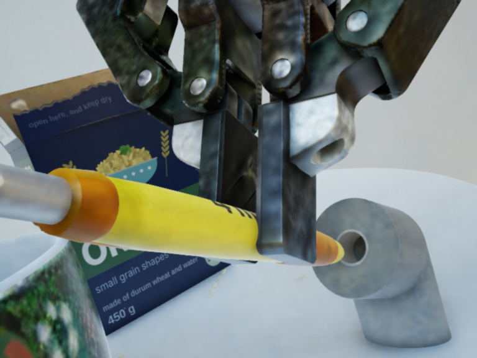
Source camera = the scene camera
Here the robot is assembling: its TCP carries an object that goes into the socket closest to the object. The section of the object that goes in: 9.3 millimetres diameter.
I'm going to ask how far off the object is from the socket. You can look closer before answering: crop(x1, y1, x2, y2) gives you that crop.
crop(280, 190, 390, 300)
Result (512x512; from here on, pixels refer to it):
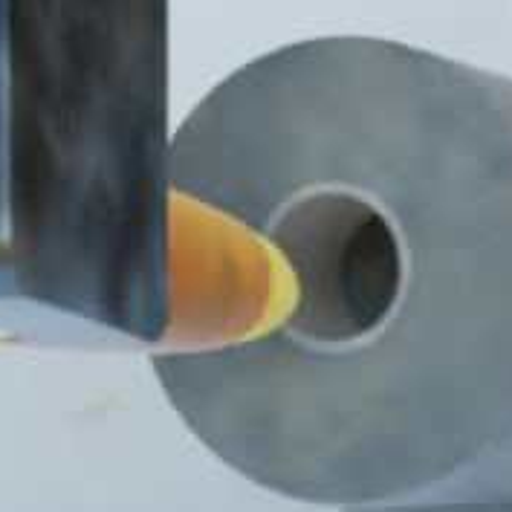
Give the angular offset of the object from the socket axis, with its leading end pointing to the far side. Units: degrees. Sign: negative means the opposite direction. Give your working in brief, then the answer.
If it were straight, the object would be seen about 29° from end-on
It's seen about 18° from end-on
Its rear end leans 29 - 18 = 11° to the near side, so its leading end points to the far side
Answer: 11
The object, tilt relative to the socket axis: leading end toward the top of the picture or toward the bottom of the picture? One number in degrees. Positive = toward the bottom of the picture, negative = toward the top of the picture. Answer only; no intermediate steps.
1
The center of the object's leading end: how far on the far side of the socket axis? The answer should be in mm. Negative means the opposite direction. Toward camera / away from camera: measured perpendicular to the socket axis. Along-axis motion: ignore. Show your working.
Leading end at (268, 291), socket at (330, 266)
Gap along the axis ≈ 5.6 mm
Pushed straight in, it lands at (302, 295)
Its miss has a component of 25.2 px to the far side
Scale that way ≈ 11.49 px/mm
Offset = 25.2 / 11.49 = 2.2 mm
Answer: 2.2
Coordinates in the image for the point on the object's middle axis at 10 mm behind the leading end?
(227, 283)
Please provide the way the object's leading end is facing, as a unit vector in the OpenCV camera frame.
[0.48, 0.18, 0.86]
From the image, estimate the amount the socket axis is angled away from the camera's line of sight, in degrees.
27
